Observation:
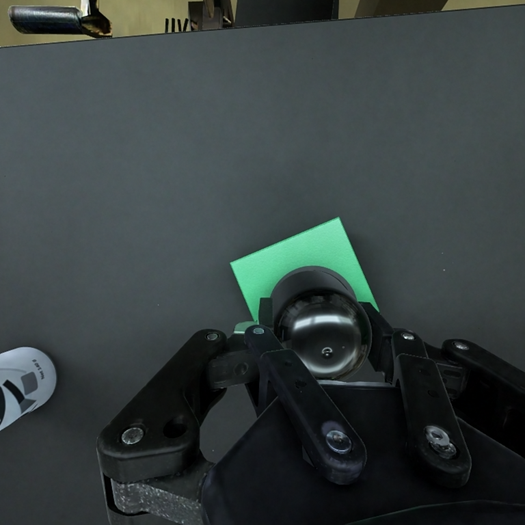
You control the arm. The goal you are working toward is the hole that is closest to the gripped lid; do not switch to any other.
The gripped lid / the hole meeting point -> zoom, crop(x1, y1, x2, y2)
crop(210, 240, 400, 430)
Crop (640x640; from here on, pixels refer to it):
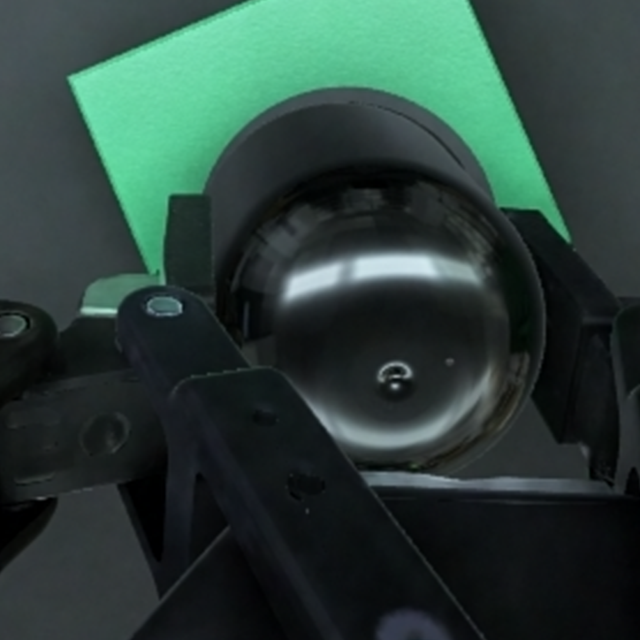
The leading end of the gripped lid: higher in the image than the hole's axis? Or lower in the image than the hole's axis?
higher
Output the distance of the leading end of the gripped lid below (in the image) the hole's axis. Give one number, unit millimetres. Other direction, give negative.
-1
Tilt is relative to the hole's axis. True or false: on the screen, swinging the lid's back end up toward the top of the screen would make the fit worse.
False
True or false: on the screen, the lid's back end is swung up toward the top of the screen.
False
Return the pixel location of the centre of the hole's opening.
[347, 237]
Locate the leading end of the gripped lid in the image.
[335, 235]
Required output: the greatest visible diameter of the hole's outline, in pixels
273
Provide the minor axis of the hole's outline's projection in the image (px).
269
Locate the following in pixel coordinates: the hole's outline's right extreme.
[483, 238]
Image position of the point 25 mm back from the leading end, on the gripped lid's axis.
[359, 293]
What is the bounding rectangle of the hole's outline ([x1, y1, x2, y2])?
[212, 102, 483, 372]
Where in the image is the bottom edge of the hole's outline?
[347, 373]
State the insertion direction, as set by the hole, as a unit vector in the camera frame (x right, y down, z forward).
[0.03, 0.01, 1.00]
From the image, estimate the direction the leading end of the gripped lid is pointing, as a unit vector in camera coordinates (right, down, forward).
[0.01, -0.21, 0.98]
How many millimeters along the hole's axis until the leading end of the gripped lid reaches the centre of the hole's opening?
Hard to tell when looking along the axis: about 0 to 13 mm. A side view would settle it.
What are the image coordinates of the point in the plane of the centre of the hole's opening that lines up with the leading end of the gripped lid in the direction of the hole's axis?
[331, 230]
